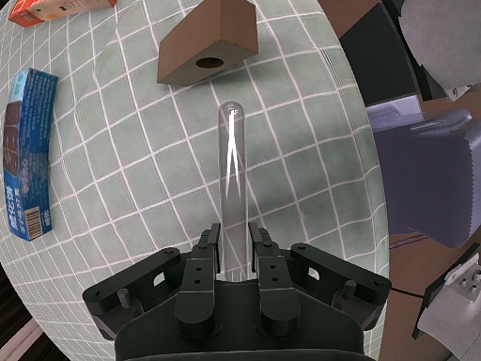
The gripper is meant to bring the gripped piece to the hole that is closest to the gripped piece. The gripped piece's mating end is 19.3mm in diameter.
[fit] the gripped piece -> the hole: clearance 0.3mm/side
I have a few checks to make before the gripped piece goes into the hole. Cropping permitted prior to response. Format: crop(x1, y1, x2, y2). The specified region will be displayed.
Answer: crop(130, 0, 300, 170)
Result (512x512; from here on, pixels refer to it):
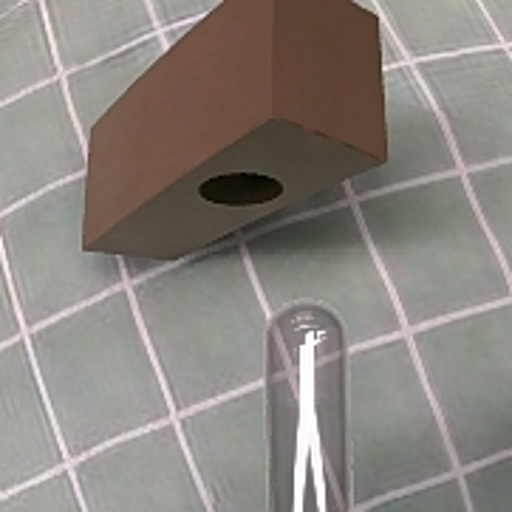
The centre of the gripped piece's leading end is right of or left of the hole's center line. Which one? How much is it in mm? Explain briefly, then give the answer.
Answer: Leading end at (305, 299), hole at (240, 190)
Gap along the axis ≈ 28.3 mm
Pushed straight in, it lands at (303, 188)
Its miss has a component of 62.2 px right
Scale that way ≈ 4.26 px/mm
Offset = 62.2 / 4.26 = 14.6 mm
Final answer: 14.6 mm right
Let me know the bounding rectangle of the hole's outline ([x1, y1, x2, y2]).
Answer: [198, 173, 283, 205]
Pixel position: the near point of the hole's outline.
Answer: (238, 172)
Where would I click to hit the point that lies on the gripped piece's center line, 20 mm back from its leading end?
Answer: (307, 385)
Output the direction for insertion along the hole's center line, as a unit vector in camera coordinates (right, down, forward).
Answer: [-0.03, -0.99, -0.15]
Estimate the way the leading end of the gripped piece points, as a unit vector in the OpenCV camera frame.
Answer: [-0.02, -0.99, -0.15]
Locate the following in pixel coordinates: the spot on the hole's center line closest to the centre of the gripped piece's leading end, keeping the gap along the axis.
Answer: (241, 301)
